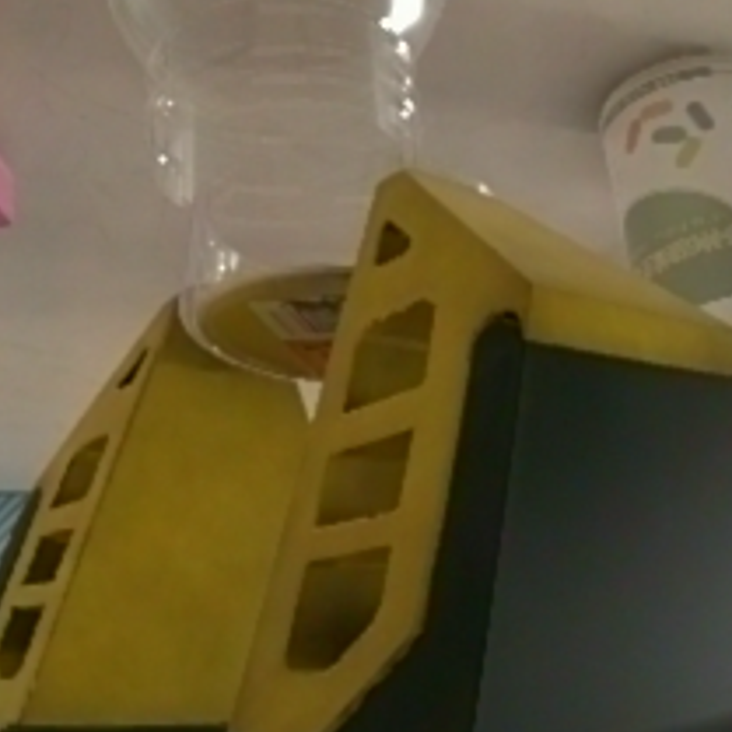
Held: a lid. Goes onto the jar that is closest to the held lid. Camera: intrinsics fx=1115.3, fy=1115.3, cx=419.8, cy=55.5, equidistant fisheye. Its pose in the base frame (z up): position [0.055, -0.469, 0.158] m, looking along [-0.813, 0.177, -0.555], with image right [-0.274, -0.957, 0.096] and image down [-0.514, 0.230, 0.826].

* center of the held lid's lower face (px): (349, 223)
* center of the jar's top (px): (283, 171)
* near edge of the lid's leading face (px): (349, 140)
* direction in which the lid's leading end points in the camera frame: [0.03, -0.80, 0.59]
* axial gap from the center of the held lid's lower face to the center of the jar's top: 0.6 cm
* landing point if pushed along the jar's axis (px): (346, 179)

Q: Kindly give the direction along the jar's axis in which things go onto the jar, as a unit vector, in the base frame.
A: [0.00, 0.00, -1.00]

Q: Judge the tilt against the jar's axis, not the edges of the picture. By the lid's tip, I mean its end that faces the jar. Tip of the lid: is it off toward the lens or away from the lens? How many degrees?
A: Away from the lens, 2.2°

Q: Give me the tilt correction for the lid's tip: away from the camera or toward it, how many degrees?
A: Toward the camera, 2.2°

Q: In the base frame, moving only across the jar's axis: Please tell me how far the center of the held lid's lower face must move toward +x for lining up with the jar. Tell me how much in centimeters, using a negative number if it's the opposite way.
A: 0.6

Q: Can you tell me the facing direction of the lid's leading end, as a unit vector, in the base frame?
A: [-0.08, -0.11, -0.99]

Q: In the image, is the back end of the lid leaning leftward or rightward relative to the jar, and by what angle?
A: Leftward, 7.3°

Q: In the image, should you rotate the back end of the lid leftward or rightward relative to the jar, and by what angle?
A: Rightward, 7.3°

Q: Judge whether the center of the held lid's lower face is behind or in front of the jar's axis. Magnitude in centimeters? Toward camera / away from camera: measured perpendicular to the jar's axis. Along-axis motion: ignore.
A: 0.3 cm behind

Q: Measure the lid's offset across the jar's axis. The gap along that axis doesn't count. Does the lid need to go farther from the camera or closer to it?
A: Closer to the camera, by 3 mm.
